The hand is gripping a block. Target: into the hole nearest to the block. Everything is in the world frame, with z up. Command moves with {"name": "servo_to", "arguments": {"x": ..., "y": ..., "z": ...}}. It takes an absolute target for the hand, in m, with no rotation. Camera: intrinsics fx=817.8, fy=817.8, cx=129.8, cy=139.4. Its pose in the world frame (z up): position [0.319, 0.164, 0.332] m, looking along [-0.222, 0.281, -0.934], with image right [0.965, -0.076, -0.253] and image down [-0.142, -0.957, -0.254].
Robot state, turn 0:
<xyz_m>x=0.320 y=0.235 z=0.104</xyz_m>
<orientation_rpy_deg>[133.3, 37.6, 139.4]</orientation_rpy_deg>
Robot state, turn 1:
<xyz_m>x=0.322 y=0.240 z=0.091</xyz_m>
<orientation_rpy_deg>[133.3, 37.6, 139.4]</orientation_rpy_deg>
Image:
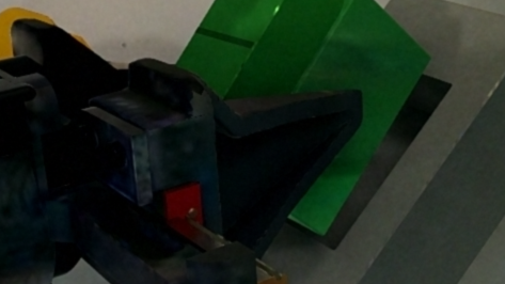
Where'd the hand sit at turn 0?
x=0.320 y=0.235 z=0.104

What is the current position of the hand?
x=0.322 y=0.240 z=0.091
